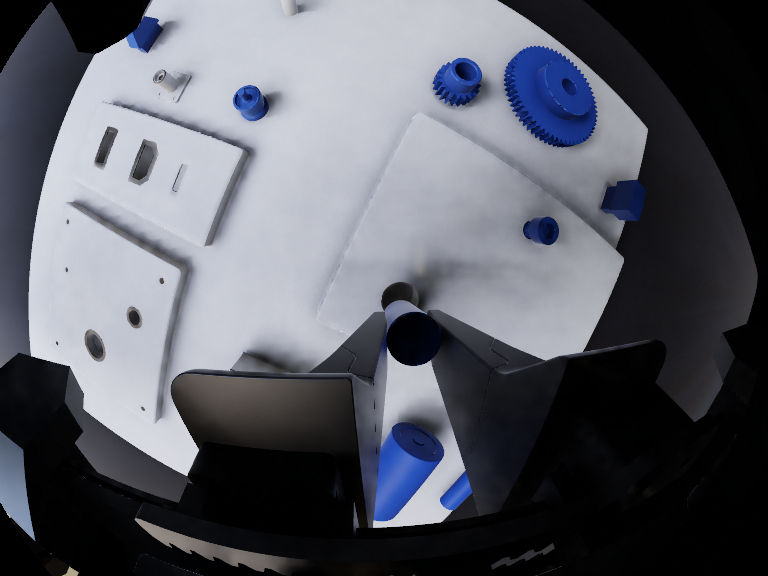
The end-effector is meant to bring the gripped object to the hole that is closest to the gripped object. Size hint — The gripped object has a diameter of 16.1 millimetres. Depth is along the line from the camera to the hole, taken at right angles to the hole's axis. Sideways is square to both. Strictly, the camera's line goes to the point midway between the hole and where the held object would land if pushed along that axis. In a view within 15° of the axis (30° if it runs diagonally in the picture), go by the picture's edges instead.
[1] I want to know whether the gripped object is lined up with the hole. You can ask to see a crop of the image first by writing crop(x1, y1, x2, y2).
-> crop(310, 260, 460, 410)
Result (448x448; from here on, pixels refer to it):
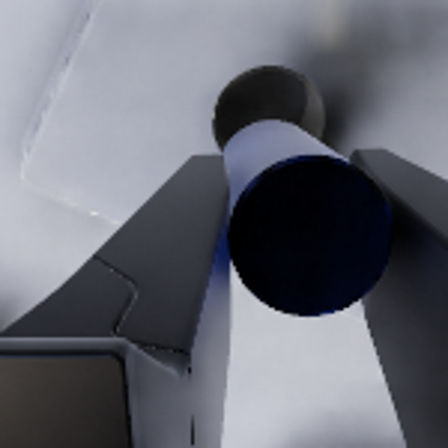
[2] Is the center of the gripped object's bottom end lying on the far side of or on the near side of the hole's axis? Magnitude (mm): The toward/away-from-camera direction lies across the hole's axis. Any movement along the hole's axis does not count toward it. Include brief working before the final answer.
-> Leading end at (271, 173), hole at (269, 121)
Gap along the axis ≈ 2.2 mm
Pushed straight in, it lands at (268, 169)
Its miss has a component of 41.4 px to the far side
Scale that way ≈ 6.31 px/mm
Offset = 41.4 / 6.31 = 6.6 mm
Answer: 6.6 mm to the far side
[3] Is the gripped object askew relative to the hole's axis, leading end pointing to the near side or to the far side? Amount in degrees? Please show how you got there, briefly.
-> Leading end at (271, 173)
30 mm back along its center line: (291, 206)
If it were straight, that would be at (310, 249)
The difference has a component of 44.9 px to the near side
At about 7.78 px/mm, that's 44.9 / 7.78 = 5.8 mm
Its rear end leans asin(5.8 / 30) = 11° that way, so its leading end points to the far side
Answer: 11° to the far side
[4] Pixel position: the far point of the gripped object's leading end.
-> (297, 219)
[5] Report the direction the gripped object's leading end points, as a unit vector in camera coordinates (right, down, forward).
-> [-0.02, -0.03, 1.00]
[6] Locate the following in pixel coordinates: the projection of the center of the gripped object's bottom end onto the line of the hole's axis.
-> (271, 125)
